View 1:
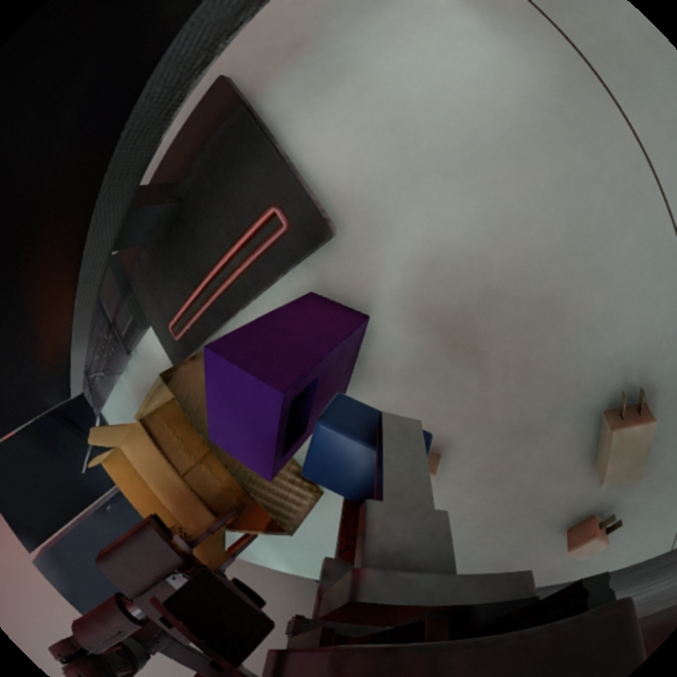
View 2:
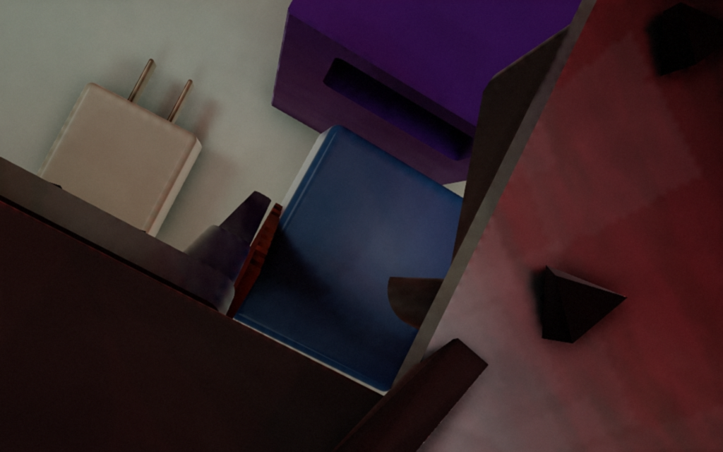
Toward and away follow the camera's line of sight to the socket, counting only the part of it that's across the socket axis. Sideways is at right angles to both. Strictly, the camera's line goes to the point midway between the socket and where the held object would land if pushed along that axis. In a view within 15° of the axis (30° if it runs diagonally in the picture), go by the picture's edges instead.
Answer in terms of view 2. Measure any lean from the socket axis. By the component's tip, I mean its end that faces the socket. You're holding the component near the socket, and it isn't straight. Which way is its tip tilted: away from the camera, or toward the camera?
toward
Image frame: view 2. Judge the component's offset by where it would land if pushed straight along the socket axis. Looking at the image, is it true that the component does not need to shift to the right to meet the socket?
Yes
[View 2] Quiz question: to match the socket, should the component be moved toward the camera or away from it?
Away from it
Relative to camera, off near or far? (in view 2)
Near
